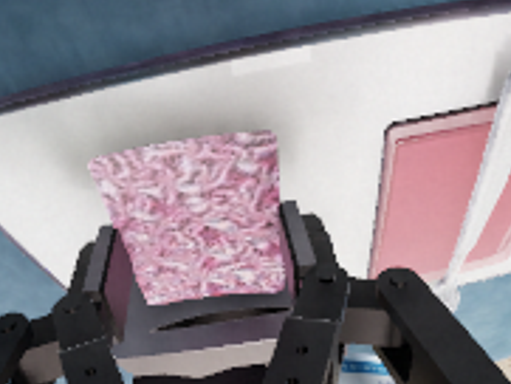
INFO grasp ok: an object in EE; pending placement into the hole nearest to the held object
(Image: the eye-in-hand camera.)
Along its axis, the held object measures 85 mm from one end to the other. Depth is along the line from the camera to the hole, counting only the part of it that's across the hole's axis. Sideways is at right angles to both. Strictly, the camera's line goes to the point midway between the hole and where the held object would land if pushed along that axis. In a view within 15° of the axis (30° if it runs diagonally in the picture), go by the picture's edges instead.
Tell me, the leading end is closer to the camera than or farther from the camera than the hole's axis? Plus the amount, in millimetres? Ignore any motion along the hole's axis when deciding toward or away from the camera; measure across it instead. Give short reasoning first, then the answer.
Leading end at [216, 297], hole at [221, 316]
Gap along the axis ≈ 9.9 mm
Pushed straight in, it lands at [220, 305]
Its miss has a component of 9.9 px farther from the camera
Scale that way ≈ 2.17 px/mm
Offset = 9.9 / 2.17 = 4.6 mm
Final answer: farther, 4.6 mm
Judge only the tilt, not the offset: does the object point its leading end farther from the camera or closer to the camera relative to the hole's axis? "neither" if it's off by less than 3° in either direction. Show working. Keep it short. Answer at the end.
If it were straight, the object would be seen about 25° from end-on
It's seen about 31° from end-on
Its back end leans 31 - 25 = 6° farther from the camera, so its leading end points closer to the camera
Final answer: closer
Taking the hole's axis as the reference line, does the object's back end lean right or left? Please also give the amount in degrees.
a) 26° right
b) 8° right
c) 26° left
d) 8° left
b
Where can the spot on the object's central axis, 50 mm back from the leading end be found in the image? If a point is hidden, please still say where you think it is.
[197, 220]
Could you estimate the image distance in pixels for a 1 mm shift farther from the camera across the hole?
2.2
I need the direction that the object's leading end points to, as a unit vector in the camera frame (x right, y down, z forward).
[0.11, 0.71, 0.70]
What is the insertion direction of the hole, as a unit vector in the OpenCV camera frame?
[0.20, 0.59, 0.78]
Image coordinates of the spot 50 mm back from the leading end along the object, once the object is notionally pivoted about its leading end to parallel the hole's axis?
[184, 240]
